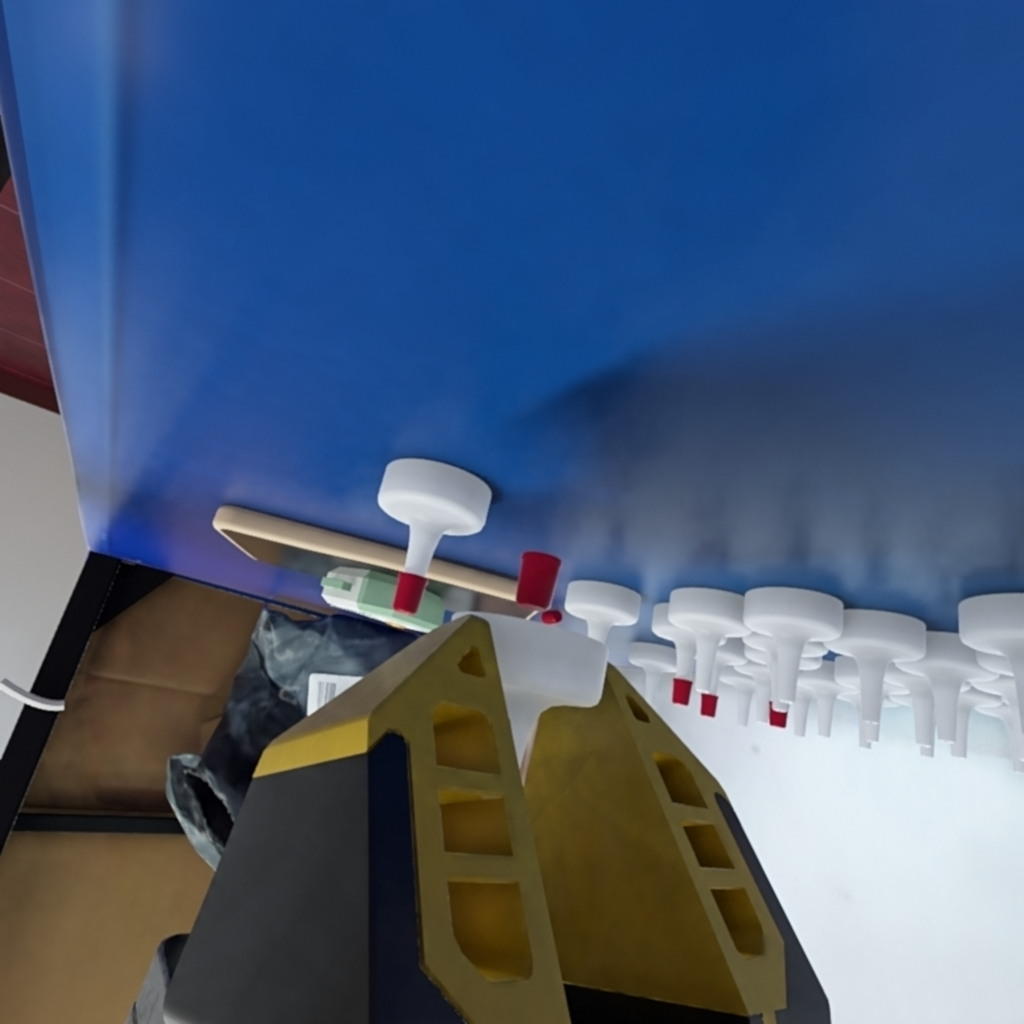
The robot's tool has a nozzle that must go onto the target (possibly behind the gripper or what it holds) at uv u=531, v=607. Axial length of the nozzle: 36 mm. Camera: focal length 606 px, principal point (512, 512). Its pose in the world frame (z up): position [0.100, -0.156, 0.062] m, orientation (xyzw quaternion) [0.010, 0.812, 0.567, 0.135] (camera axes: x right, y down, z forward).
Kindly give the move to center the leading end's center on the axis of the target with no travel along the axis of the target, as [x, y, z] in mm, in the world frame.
[0.0, -3.6, 0.0]
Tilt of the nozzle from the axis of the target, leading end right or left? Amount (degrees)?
0°
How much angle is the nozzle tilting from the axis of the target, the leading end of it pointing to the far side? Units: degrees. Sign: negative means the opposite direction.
0
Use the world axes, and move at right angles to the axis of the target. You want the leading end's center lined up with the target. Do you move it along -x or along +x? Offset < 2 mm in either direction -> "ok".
ok
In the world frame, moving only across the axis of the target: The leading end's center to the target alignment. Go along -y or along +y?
-y
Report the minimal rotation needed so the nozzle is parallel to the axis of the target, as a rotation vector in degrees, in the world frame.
[0, 0, 0]
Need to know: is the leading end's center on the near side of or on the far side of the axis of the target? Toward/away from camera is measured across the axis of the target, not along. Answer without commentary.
Far side
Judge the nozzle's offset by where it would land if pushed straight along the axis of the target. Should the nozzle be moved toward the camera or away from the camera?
toward the camera
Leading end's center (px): (530, 632)
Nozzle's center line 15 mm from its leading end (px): (514, 708)
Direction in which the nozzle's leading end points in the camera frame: [0.22, -0.92, 0.32]
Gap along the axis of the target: 4.4 mm
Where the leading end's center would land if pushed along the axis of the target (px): (534, 611)
